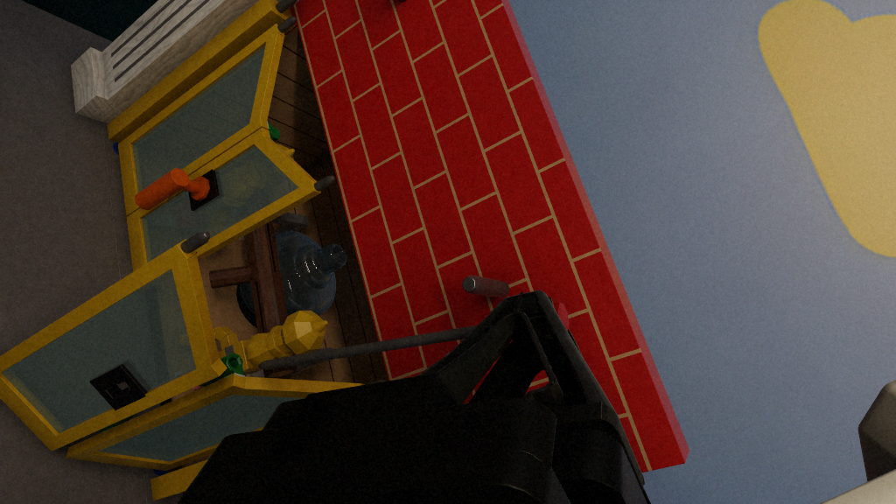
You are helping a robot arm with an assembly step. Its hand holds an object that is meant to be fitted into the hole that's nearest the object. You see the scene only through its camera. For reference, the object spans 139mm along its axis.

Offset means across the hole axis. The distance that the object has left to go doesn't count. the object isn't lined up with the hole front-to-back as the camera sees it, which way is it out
forward, toward the camera
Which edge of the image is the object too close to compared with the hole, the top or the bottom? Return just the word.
bottom
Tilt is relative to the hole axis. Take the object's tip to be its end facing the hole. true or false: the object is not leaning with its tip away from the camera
false
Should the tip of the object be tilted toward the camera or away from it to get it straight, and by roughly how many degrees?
Toward the camera, 5°
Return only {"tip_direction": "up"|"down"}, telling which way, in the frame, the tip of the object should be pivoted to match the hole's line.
{"tip_direction": "down"}
